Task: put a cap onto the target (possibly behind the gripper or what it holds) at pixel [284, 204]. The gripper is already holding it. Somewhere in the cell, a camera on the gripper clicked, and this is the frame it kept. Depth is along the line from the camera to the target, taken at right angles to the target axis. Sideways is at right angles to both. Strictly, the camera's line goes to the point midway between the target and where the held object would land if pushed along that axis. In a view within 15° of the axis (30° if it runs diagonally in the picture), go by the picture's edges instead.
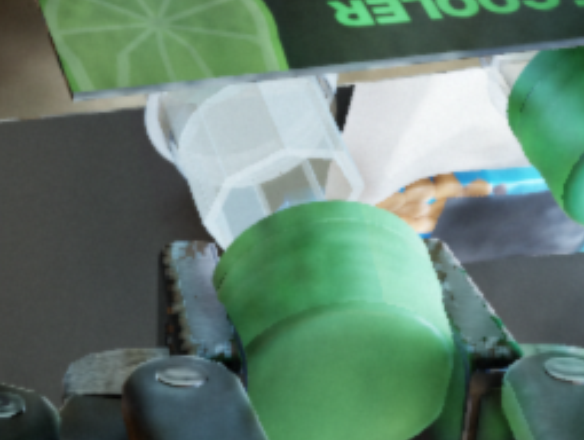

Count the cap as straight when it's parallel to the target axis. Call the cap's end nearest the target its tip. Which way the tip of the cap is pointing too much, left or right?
It points too much to the right.
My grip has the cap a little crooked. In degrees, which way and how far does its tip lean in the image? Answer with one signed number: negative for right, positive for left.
-6.6°
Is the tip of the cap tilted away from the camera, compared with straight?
Yes
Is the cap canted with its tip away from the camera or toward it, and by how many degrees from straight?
Tip away from the camera, 13.1°
